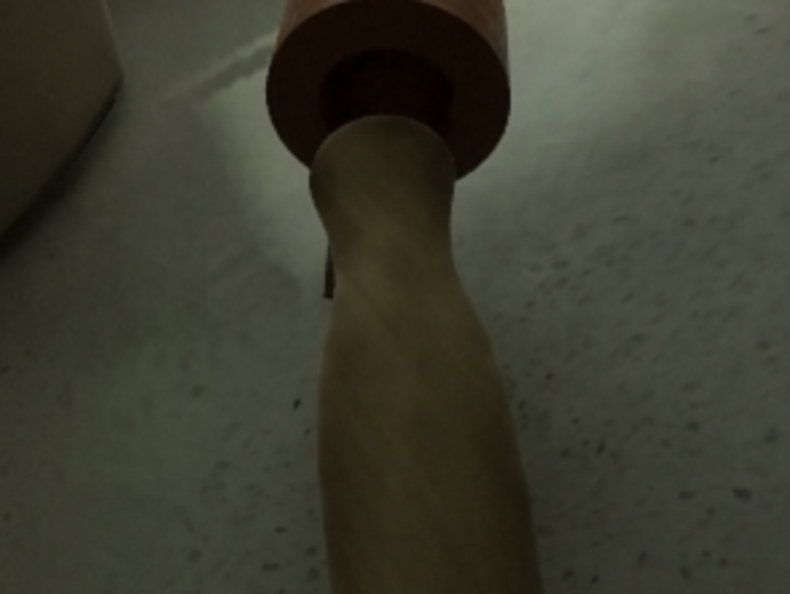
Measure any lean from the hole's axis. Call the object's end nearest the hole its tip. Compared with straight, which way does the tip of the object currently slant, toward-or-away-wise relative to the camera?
Away from the camera
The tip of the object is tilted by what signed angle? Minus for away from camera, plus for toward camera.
-3°
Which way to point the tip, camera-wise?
Toward the camera.
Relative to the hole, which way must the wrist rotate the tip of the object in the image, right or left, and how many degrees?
Right, 8 degrees
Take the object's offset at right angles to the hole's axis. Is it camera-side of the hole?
No.
